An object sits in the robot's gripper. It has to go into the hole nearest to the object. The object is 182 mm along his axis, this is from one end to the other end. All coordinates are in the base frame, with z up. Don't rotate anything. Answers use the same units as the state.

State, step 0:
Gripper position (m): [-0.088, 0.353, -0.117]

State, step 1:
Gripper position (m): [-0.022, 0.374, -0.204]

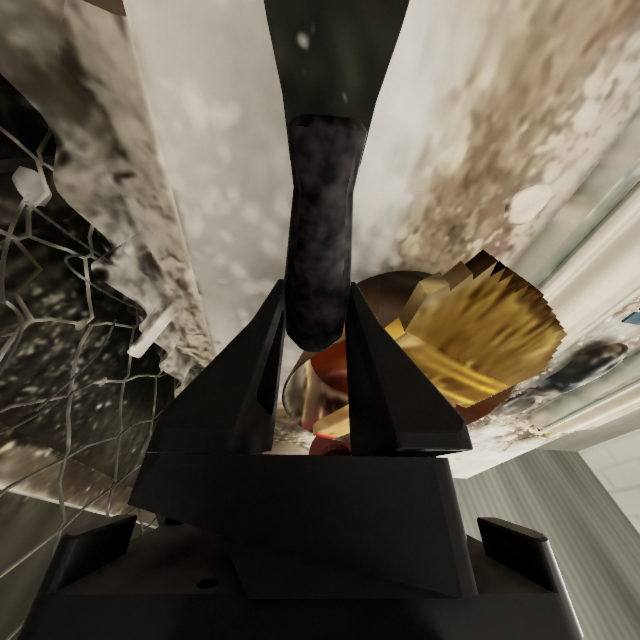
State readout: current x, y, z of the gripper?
[-0.022, 0.374, -0.204]
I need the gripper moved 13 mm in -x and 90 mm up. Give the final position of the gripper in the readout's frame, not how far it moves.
[-0.035, 0.374, -0.114]
